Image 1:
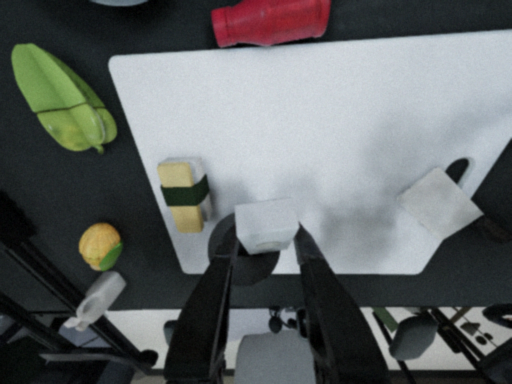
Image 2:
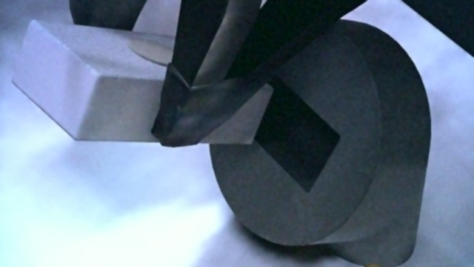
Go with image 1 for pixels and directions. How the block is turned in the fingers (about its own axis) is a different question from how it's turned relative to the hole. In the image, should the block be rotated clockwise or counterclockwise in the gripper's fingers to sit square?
clockwise
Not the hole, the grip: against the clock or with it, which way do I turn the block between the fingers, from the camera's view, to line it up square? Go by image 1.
with
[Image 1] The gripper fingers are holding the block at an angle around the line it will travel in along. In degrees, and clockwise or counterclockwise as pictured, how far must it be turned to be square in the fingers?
7 degrees, clockwise
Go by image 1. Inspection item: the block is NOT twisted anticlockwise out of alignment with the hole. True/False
False
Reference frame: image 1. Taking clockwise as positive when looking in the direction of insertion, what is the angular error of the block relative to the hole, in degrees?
-7°
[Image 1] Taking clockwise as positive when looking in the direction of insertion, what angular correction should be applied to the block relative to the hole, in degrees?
7°
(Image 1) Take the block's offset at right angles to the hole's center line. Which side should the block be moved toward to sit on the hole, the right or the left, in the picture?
left
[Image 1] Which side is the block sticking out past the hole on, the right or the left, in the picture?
right
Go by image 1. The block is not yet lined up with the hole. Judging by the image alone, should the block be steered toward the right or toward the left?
Toward the left
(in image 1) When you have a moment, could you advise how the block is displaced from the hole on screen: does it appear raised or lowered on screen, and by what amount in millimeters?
Raised, 1.3 mm
